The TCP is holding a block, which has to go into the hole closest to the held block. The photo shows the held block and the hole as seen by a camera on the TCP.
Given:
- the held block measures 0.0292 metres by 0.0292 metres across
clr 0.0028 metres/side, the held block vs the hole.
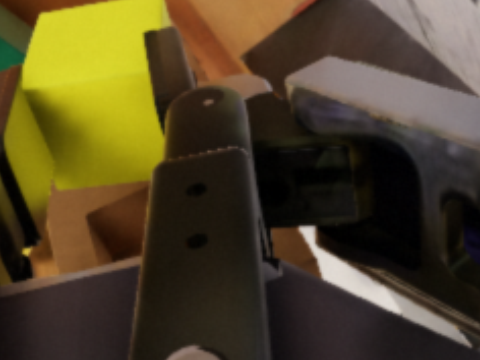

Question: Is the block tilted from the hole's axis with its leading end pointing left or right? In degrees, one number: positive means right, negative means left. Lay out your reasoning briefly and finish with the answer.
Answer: Leading end at x=125, y=140
20 mm back along its center line: x=103, y=72
If it were straight, that would be at x=92, y=75
The difference has a component of 11.5 px right
At about 4.65 px/mm, that's 11.5 / 4.65 = 2.5 mm
Its tail end leans asin(2.5 / 20) = 7° that way, so its leading end points left
Answer: -7

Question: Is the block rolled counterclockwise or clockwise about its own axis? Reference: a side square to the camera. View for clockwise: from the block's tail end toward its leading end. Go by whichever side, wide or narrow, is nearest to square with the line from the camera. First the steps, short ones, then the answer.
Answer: Across its leading end, its midline runs from x=65, y=148 to x=187, y=132
Square to the camera, that would run from x=65, y=160 to x=185, y=120
So it's rolled about 16° clockwise
Answer: Clockwise

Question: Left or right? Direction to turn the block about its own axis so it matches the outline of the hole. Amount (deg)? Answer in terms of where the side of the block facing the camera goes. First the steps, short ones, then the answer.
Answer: Across its leading end, its midline runs from x=65, y=148 to x=187, y=132
Matched to the hole, that would run from x=65, y=161 to x=184, y=119
So it's rolled about 18° left
Answer: 18° right

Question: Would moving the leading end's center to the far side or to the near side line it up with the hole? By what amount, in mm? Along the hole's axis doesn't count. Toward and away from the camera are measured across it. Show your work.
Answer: Leading end at x=125, y=140, hole at x=166, y=232
Gap along the axis ≈ 18.5 mm
Pushed straight in, it lands at x=152, y=192
Its miss has a component of 41.9 px to the far side
Scale that way ≈ 2.91 px/mm
Offset = 41.9 / 2.91 = 14.4 mm
Answer: 14.4 mm to the near side

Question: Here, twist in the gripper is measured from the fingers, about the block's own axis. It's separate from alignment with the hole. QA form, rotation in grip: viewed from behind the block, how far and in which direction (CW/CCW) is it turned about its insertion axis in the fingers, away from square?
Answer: 10° CW

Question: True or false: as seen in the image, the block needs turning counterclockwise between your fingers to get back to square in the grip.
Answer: True
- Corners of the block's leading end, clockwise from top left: x=73, y=109, x=188, y=92, x=186, y=177, x=56, y=192
